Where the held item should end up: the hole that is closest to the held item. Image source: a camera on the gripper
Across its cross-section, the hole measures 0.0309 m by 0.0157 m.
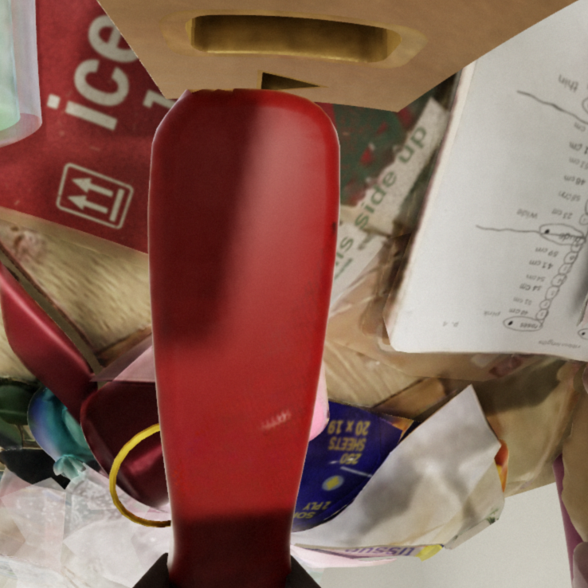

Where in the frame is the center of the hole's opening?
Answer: [292, 38]
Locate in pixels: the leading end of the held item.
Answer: [246, 91]
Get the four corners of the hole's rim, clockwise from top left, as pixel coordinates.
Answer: [181, 15], [409, 32], [380, 65], [193, 53]
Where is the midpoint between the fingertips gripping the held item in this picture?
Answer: [227, 572]
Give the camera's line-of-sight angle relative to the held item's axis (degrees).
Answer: 78°
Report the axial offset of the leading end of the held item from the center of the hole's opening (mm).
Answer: 9.6 mm
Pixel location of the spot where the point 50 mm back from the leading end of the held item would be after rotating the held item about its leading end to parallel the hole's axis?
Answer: [238, 407]
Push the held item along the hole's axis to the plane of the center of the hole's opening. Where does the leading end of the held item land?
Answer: [247, 36]
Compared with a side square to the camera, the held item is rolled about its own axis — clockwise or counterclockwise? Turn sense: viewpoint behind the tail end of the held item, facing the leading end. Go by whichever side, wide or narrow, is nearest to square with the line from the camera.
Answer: clockwise
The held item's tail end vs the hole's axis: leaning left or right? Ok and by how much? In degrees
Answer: left, 1°
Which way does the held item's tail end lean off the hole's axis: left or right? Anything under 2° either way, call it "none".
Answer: none
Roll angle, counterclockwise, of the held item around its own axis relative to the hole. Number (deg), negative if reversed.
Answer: -11
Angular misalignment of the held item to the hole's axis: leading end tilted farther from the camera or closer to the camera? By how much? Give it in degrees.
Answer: closer, 5°
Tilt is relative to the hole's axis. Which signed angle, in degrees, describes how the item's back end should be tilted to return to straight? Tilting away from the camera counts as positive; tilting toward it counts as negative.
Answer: -5°
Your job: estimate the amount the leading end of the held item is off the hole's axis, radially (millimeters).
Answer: 6.7 mm
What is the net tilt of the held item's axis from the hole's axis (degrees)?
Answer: 5°
